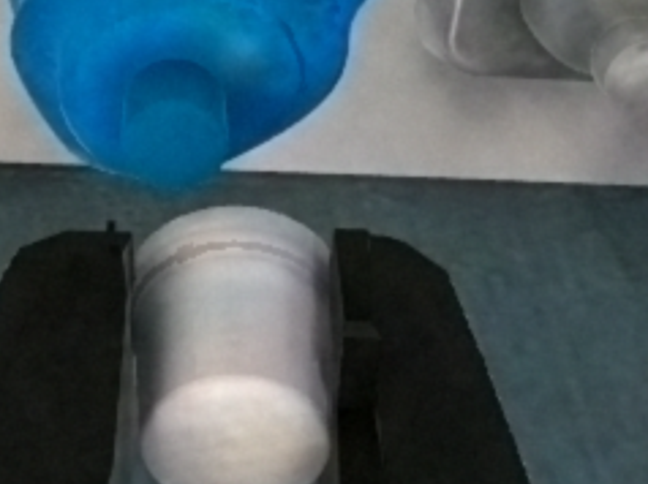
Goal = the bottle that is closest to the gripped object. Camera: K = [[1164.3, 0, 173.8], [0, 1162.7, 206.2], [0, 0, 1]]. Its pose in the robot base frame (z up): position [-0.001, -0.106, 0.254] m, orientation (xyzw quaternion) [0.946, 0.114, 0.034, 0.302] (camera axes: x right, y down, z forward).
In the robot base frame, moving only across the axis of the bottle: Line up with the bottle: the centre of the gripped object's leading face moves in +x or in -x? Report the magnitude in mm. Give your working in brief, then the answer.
Move right ≈ -7.1 mm, along [0.96, 0.27, 0.00]
Move away from the camera ≈ 4.2 mm, along [0.27, -0.96, 0.00]
x: -7.1 × 0.96 + 4.2 × 0.27 = -5.7 mm
Answer: -x, 5.7 mm

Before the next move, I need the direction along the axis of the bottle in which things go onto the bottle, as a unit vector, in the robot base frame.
[0.00, 0.00, -1.00]

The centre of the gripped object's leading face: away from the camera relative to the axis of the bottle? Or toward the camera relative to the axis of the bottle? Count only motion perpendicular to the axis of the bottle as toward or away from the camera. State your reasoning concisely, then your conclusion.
Leading end at (233,291), bottle at (174,147)
Gap along the axis ≈ 37.6 mm
Pushed straight on, it lands at (223,121)
Its miss has a component of 24.9 px toward the camera
Scale that way ≈ 6.0 px/mm
Offset = 24.9 / 6.0 = 4.1 mm
Answer: toward

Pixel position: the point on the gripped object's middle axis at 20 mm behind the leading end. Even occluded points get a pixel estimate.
(235,419)

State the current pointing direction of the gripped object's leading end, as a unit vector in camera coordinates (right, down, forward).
[0.03, -0.58, 0.81]

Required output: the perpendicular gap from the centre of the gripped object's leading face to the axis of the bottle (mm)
8.2 mm
